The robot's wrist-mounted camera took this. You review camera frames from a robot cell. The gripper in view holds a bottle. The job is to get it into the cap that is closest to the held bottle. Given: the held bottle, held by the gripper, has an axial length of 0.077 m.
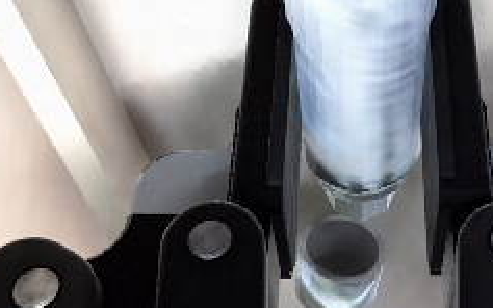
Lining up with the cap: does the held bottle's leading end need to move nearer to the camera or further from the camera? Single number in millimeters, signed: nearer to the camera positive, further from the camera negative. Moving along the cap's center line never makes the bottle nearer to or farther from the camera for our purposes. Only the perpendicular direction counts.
+4
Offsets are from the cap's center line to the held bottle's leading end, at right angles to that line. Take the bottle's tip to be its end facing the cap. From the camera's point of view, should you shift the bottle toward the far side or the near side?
The near side
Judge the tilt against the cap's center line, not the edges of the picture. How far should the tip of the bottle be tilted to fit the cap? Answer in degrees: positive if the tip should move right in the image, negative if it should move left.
-7°
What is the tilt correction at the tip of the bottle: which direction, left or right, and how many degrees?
Left, 7°
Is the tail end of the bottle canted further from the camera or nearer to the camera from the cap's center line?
Nearer
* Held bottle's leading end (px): (360, 190)
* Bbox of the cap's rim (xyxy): [306, 219, 379, 277]
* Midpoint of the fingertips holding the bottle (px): (360, 34)
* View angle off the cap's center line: 41°
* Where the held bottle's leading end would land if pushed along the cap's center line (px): (350, 235)
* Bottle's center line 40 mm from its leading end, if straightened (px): (397, 17)
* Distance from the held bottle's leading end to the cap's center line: 4 mm
